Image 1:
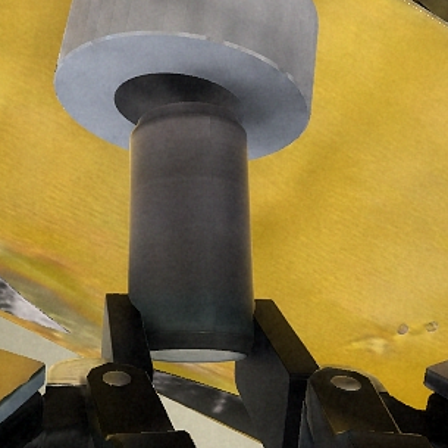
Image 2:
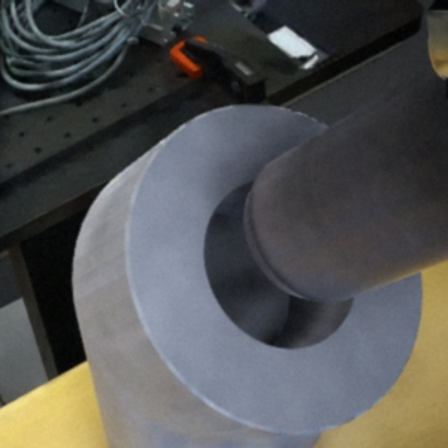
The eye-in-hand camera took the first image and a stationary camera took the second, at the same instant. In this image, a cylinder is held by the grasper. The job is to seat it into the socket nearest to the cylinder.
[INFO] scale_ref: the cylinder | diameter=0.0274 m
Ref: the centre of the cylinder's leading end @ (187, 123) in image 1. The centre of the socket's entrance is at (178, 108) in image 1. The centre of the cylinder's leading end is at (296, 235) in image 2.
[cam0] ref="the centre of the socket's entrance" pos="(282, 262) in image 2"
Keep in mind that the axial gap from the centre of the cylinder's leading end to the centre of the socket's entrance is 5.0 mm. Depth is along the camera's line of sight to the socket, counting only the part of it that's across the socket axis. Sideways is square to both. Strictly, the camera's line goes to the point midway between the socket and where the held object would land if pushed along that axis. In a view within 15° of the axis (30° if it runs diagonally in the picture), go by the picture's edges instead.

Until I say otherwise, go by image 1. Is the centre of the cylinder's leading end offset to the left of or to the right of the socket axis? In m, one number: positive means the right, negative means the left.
0.0028
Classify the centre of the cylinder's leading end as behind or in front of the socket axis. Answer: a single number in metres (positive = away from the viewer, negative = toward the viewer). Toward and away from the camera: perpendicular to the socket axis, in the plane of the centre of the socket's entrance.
-0.0025
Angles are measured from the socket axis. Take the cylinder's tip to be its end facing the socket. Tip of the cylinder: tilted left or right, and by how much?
Left by 9°
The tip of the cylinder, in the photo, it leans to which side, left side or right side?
left
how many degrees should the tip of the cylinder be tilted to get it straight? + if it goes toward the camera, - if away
-3°
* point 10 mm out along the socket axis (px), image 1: (172, 145)
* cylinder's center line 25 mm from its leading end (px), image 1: (189, 225)
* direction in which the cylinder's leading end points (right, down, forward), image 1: [0.02, -0.94, 0.33]
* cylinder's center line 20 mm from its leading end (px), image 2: (383, 193)
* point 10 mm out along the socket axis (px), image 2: (315, 248)
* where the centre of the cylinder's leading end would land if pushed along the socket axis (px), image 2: (280, 242)
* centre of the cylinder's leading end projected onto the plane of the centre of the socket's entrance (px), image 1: (190, 105)
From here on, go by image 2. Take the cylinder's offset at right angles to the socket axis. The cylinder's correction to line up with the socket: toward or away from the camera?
Toward
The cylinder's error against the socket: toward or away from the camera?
Away
